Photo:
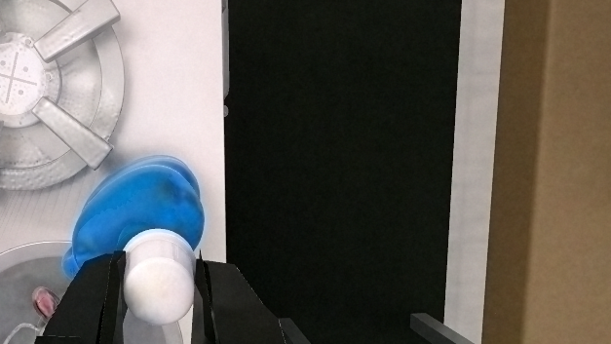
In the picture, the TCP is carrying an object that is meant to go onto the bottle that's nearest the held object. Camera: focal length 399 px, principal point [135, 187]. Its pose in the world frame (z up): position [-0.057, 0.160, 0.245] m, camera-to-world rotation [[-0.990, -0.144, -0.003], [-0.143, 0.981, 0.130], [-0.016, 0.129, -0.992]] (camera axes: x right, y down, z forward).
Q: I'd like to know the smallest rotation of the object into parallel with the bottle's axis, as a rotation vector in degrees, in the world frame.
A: [0, -1, 0]

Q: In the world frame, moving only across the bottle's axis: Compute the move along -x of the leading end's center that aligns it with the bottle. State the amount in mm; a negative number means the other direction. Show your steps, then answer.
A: Move right ≈ -6.0 mm, along [-0.98, -0.20, 0.00]
Move to the far side ≈ -4.6 mm, along [-0.20, 0.98, 0.00]
x: -6.0 × -0.98 + -4.6 × -0.2 = 6.8 mm
Answer: -6.8

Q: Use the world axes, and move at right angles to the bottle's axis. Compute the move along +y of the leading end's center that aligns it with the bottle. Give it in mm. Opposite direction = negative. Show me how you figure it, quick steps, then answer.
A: Move right ≈ -6.0 mm, along [-0.98, -0.20, 0.00]
Move to the far side ≈ -4.6 mm, along [-0.20, 0.98, 0.00]
y: -6.0 × -0.2 + -4.6 × 0.98 = -3.3 mm
Answer: -3.3

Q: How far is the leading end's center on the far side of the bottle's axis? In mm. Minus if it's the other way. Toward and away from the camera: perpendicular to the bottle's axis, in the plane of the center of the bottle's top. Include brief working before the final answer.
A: Leading end at [157, 265], bottle at [139, 252]
Gap along the axis ≈ 0.9 mm
Pushed straight on, it lands at [157, 264]
Its miss has a component of 13.4 px to the far side
Scale that way ≈ 2.88 px/mm
Offset = 13.4 / 2.88 = 4.7 mm
Answer: 4.7

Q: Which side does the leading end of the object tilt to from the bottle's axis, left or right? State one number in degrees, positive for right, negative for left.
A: 1

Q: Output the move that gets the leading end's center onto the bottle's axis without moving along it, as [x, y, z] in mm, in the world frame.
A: [6.8, -3.4, 0.0]

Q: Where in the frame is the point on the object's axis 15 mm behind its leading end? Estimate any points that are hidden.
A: [158, 281]

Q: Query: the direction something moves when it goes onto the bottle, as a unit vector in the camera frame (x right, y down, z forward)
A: [0.02, -0.13, 0.99]

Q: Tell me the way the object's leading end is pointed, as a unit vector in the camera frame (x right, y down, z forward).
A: [0.04, -0.13, 0.99]
